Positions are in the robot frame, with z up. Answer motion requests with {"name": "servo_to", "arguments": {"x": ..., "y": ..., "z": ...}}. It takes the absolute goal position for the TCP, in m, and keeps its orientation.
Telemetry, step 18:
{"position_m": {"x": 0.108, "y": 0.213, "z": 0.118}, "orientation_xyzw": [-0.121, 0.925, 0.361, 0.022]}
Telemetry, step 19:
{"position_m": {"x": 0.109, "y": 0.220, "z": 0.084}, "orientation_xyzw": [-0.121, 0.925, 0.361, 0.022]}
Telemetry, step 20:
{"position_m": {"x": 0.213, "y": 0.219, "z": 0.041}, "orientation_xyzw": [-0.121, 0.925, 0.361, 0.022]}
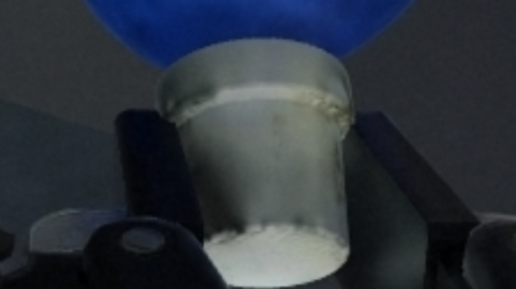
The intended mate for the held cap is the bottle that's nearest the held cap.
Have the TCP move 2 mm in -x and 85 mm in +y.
{"name": "servo_to", "arguments": {"x": 0.211, "y": 0.304, "z": 0.041}}
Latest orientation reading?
[-0.121, 0.925, 0.361, 0.022]
